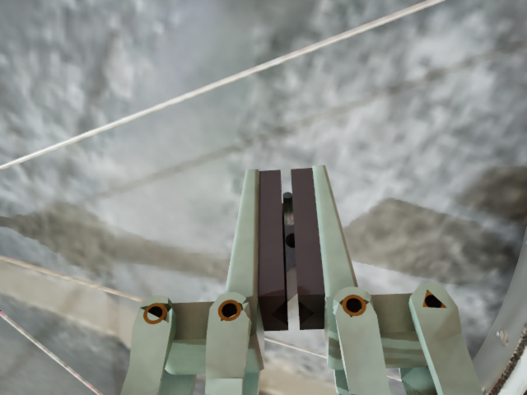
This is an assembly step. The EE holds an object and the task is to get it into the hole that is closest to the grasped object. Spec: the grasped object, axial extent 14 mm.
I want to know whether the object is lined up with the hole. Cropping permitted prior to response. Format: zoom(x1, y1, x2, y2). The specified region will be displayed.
zoom(250, 180, 350, 280)
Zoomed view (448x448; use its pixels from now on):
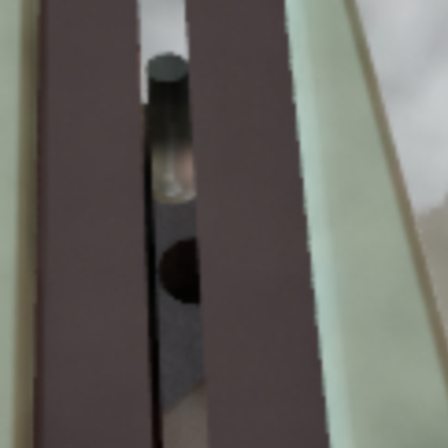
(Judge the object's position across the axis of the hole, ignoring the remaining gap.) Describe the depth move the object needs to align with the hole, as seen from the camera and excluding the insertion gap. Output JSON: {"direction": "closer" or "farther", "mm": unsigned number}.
{"direction": "closer", "mm": 2.3}
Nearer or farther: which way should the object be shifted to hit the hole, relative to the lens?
Nearer
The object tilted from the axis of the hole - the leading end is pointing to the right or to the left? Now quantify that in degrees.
0°
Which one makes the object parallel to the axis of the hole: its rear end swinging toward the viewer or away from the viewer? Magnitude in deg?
Toward, 12°
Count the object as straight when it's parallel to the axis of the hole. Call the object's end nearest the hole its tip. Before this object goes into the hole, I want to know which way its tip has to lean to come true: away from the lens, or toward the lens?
Away from the lens
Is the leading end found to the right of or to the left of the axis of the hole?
Left
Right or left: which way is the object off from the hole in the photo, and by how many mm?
Left, 1.8 mm
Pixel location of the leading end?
(173, 184)
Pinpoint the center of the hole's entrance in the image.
(196, 270)
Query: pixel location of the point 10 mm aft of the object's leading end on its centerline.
(168, 99)
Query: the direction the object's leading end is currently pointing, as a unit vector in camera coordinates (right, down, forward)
[0.08, 0.74, 0.67]
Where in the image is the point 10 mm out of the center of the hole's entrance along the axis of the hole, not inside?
(195, 211)
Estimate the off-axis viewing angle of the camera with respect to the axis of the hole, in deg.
30°
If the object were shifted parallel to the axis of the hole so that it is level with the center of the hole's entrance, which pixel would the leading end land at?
(176, 249)
